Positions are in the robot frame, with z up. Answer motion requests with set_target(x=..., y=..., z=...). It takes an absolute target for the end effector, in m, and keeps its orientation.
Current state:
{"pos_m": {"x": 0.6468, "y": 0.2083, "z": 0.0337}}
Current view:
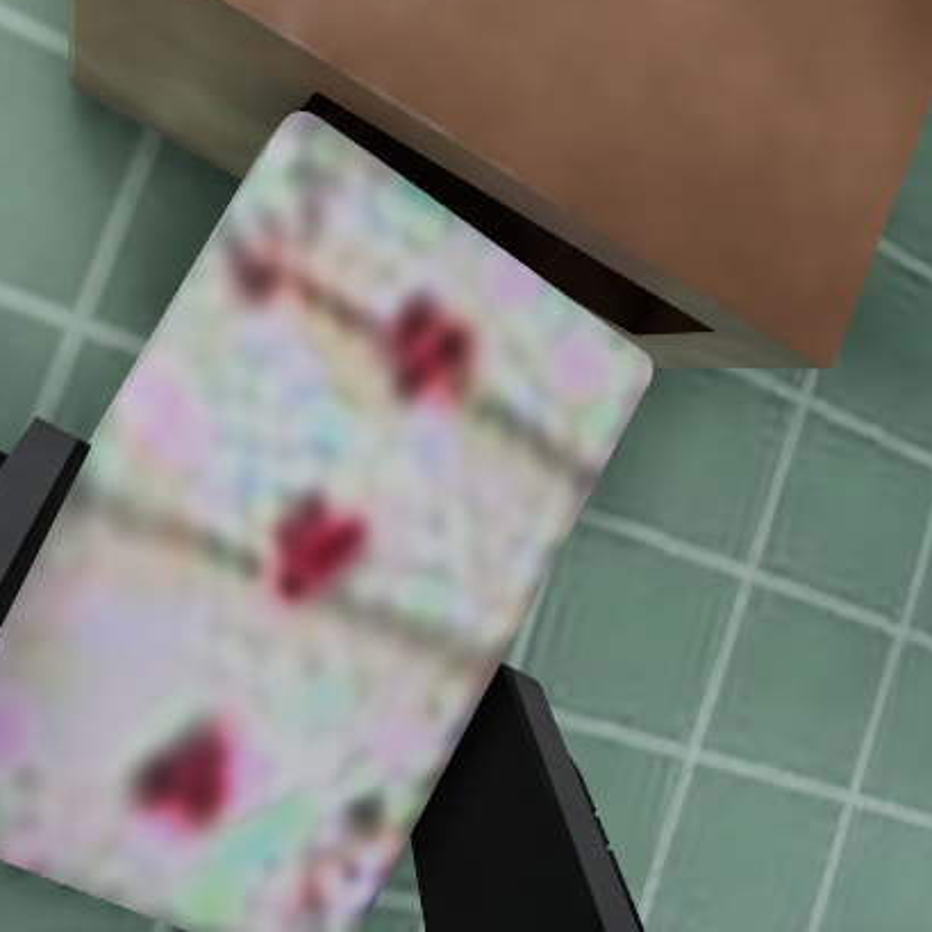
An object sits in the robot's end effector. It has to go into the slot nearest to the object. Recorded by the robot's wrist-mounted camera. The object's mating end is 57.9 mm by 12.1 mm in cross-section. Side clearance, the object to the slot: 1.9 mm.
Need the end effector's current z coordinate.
0.0337 m
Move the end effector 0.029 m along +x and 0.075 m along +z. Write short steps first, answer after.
Now at {"x": 0.6468, "y": 0.2083, "z": 0.0337}
Move by {"x": 0.0290, "y": 0.0000, "z": 0.0750}
x: 0.6468 + 0.0290 = 0.6758
y: 0.2083 + 0.0000 = 0.2083
z: 0.0337 + 0.0750 = 0.1087
Answer: set_target(x=0.6758, y=0.2083, z=0.1087)
